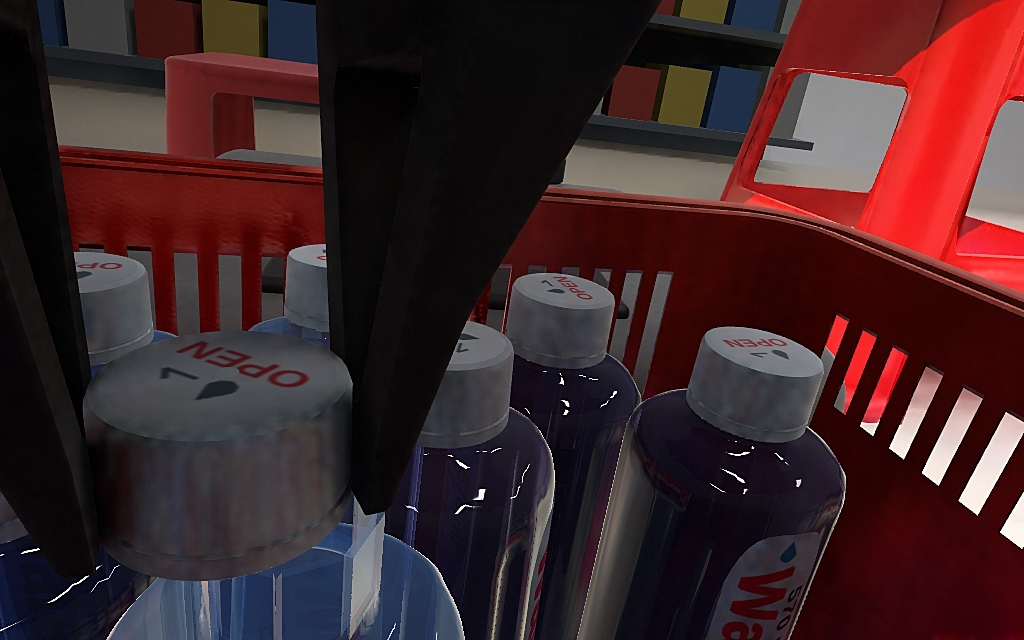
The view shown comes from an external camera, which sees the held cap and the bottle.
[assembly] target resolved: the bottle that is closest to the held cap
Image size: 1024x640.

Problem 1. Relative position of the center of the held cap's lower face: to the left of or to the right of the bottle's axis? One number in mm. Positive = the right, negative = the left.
-8

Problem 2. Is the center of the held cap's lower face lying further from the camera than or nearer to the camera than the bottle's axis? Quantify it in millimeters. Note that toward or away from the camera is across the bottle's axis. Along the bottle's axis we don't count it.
Nearer, 2 mm

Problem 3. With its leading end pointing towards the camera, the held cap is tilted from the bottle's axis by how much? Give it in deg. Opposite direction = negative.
+1
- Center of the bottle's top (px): (293, 510)
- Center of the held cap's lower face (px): (232, 498)
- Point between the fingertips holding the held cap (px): (237, 519)
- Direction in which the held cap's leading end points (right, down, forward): [-0.12, 0.93, 0.36]
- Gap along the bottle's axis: 5 mm
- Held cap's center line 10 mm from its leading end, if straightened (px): (230, 437)
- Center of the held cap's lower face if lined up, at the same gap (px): (293, 484)
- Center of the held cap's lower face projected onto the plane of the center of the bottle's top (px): (233, 525)
